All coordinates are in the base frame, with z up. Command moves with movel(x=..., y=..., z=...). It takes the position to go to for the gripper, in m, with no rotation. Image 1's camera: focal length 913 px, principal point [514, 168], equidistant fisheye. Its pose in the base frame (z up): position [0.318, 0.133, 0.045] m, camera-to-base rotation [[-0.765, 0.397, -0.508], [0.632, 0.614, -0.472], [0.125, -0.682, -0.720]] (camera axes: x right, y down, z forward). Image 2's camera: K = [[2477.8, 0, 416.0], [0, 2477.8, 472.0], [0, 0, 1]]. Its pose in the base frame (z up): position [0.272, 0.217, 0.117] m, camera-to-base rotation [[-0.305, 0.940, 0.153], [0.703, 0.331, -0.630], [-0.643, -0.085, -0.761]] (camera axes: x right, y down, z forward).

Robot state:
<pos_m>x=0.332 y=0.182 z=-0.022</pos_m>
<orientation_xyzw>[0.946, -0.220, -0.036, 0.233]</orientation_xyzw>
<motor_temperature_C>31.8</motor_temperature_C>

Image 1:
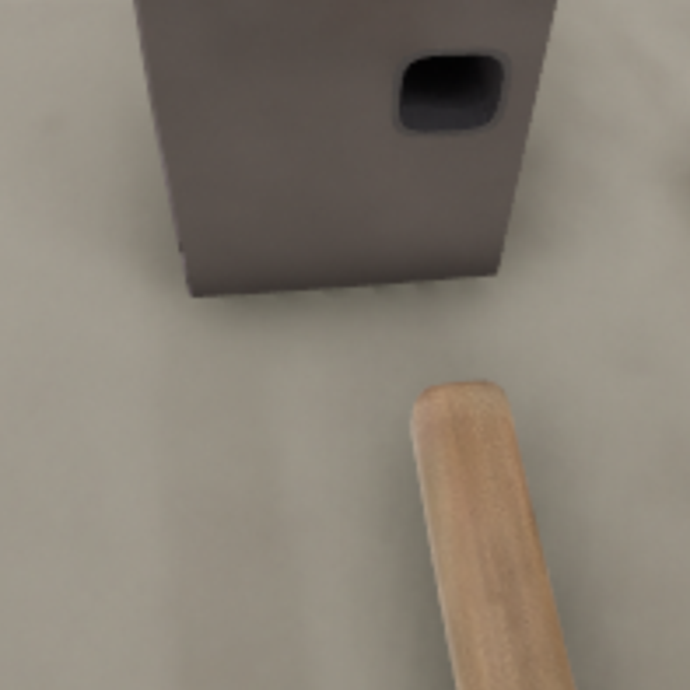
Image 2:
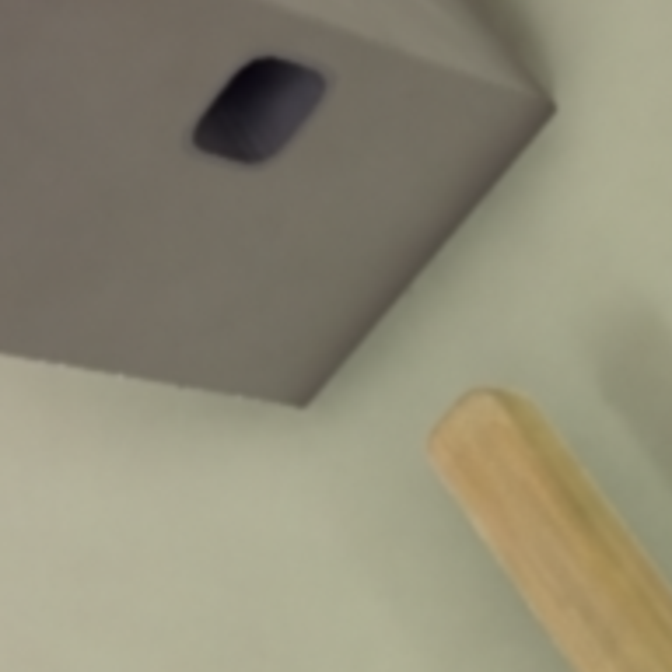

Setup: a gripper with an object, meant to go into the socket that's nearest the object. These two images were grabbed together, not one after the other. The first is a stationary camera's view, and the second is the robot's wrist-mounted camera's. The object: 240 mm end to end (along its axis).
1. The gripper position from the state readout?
x=0.332 y=0.182 z=-0.022
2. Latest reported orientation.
[0.946, -0.220, -0.036, 0.233]
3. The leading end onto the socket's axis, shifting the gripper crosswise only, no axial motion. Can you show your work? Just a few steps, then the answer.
Now at x=0.332 y=0.182 z=-0.022
Move by x=-0.003 y=0.002 z=0.007
x: 0.332 - 0.003 = 0.329
y: 0.182 + 0.002 = 0.184
z: -0.022 + 0.007 = -0.015
=> movel(x=0.329, y=0.184, z=-0.015)
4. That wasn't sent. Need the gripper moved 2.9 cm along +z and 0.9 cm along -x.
movel(x=0.323, y=0.182, z=0.007)
